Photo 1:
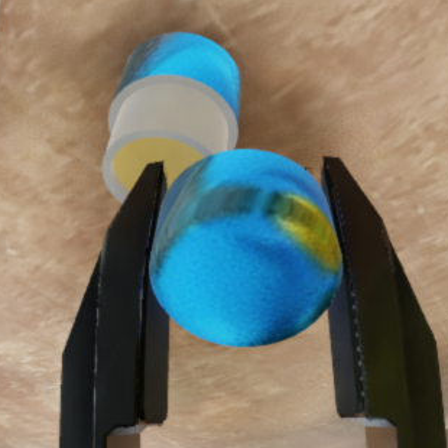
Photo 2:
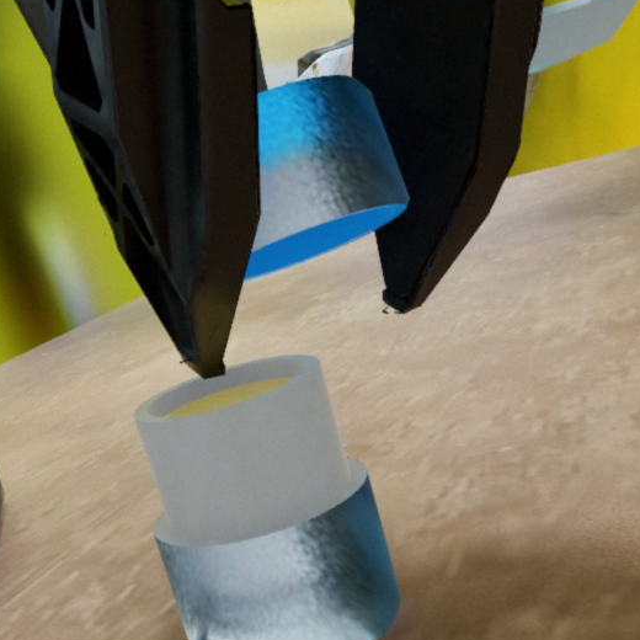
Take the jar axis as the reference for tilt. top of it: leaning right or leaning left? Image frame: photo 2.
left
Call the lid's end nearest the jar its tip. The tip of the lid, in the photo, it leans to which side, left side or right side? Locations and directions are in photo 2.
right
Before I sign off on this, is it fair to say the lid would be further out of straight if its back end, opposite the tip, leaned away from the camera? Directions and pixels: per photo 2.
Yes
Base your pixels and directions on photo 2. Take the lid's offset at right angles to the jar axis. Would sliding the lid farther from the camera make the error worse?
Yes
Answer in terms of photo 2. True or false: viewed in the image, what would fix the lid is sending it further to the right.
False
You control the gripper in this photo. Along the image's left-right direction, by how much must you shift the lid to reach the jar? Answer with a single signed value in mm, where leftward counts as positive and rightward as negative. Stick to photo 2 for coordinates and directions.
+16 mm
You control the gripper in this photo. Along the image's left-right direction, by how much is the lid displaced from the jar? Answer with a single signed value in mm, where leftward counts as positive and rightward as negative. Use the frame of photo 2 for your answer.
-16 mm
